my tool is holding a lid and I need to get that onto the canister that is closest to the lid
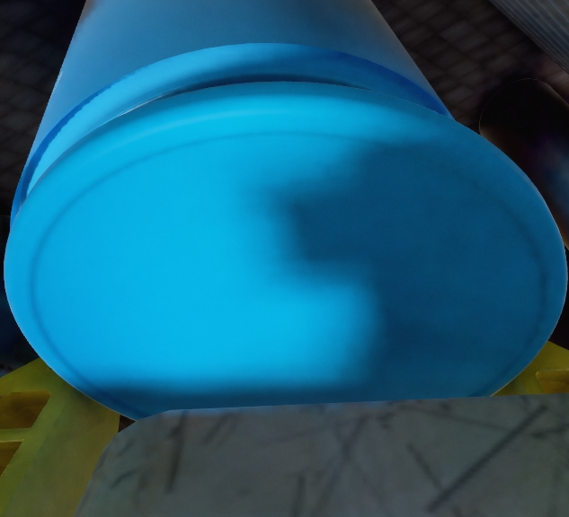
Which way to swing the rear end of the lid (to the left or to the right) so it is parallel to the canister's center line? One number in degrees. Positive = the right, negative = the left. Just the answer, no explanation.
+10

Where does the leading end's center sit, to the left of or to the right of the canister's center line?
Right

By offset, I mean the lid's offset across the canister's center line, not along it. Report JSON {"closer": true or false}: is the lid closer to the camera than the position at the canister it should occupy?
{"closer": false}
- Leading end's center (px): (298,319)
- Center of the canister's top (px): (273,276)
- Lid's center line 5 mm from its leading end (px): (298,340)
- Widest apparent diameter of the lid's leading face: 544 px
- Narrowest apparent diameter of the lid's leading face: 350 px
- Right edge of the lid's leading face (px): (550,305)
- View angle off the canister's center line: 48°
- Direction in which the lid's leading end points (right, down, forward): [-0.05, -0.72, 0.69]
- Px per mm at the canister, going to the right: 4.8
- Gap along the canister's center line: 11.7 mm
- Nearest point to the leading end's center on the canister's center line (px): (280,319)
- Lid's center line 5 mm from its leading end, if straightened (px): (302,339)
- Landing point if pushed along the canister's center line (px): (290,276)
